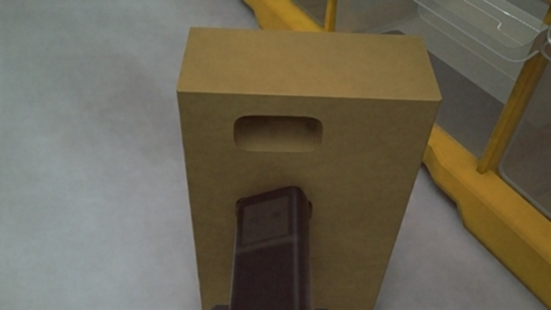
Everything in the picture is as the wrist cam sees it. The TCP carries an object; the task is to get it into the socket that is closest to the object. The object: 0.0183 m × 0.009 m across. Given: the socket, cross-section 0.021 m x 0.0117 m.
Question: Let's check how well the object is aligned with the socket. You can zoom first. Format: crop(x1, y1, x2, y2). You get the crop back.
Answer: crop(160, 100, 370, 310)
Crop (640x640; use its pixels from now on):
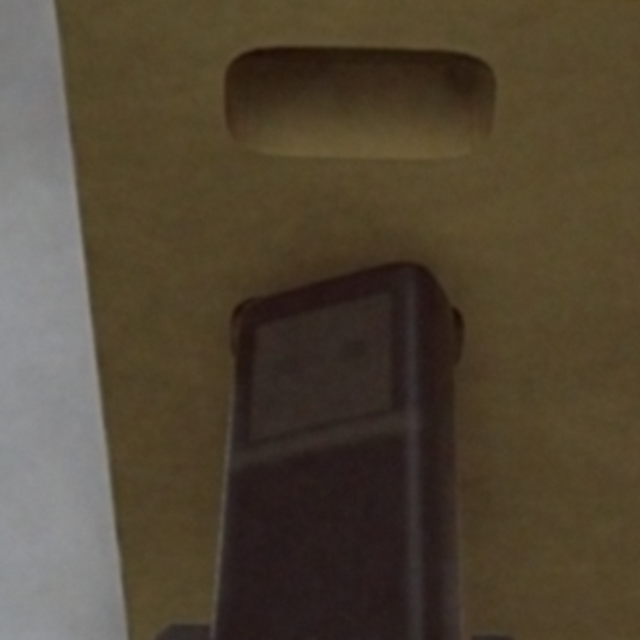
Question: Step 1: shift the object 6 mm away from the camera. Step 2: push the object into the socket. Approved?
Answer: No. Roll the object 24° clockwise, as seen from its rear end. Then make that move, and push it straight in.
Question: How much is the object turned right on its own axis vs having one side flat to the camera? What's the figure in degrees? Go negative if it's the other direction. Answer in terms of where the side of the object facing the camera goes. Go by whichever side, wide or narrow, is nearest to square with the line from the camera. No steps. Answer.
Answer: -23
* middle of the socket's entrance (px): (346, 338)
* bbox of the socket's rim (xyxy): [229, 294, 465, 379]
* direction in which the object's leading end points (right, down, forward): [0.02, -0.72, 0.70]
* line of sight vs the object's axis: 50°
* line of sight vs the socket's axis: 51°
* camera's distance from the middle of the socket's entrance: 14.9 cm
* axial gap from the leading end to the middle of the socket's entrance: 1 mm
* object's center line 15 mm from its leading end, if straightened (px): (342, 447)
